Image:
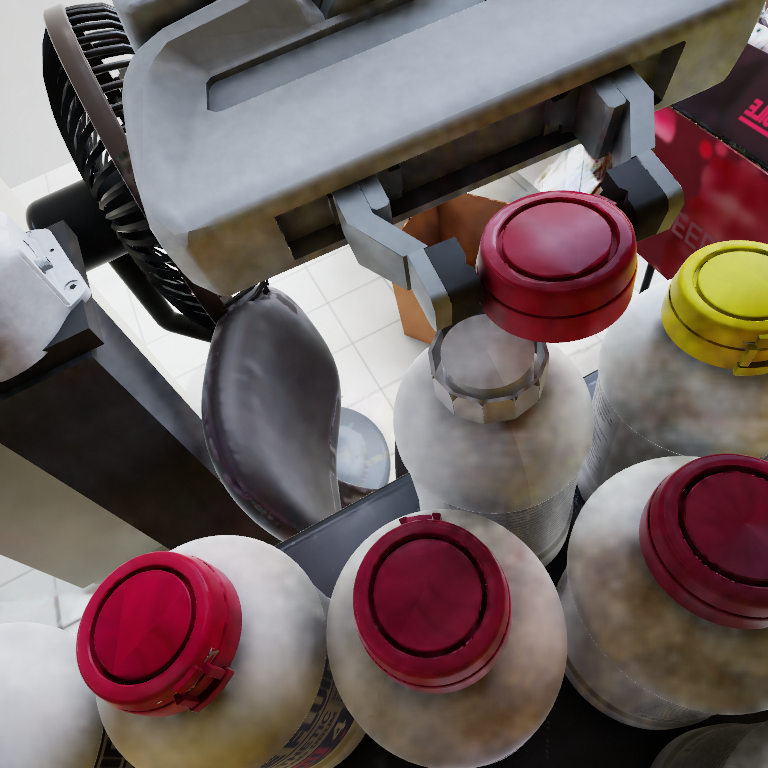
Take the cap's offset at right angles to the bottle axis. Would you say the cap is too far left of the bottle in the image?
No
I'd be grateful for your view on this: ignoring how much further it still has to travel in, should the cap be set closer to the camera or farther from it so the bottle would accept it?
closer
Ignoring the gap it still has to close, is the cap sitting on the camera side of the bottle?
No
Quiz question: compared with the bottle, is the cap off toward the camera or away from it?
Away from it
